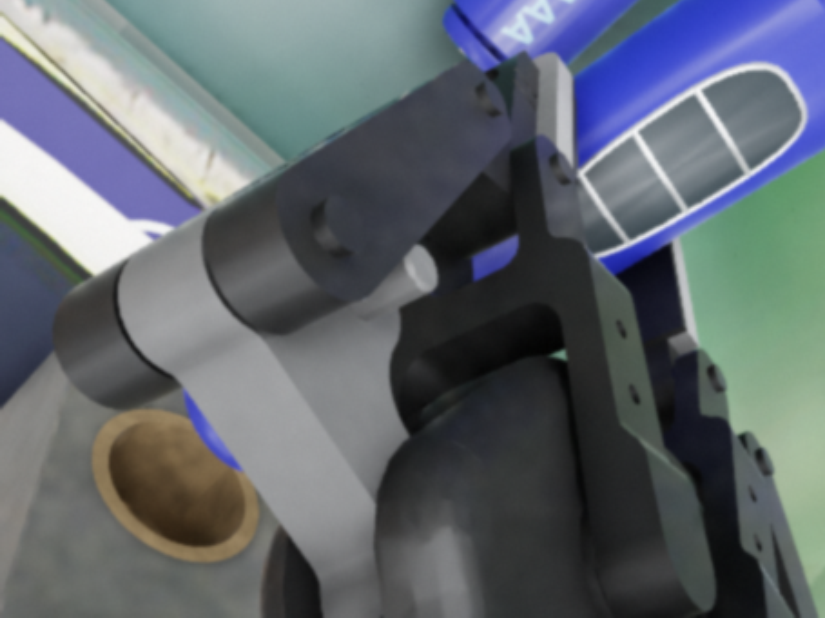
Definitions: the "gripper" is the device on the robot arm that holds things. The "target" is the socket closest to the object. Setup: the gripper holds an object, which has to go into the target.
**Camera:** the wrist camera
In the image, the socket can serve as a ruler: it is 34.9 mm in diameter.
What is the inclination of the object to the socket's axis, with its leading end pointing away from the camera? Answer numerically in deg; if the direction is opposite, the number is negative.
-1

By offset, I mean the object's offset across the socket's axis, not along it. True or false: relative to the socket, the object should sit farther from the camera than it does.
True

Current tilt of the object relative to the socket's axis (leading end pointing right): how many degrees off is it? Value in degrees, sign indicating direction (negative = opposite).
-12

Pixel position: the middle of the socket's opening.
[180, 481]

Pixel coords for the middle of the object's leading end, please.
[230, 416]

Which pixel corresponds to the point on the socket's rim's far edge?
[213, 446]

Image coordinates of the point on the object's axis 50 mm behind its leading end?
[425, 288]

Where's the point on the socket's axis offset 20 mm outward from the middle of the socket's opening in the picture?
[236, 423]

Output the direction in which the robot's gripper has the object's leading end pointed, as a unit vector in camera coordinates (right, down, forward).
[-0.83, 0.55, 0.10]

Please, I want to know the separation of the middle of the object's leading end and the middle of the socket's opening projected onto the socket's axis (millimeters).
30 mm

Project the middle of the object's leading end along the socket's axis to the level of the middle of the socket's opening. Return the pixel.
[139, 510]
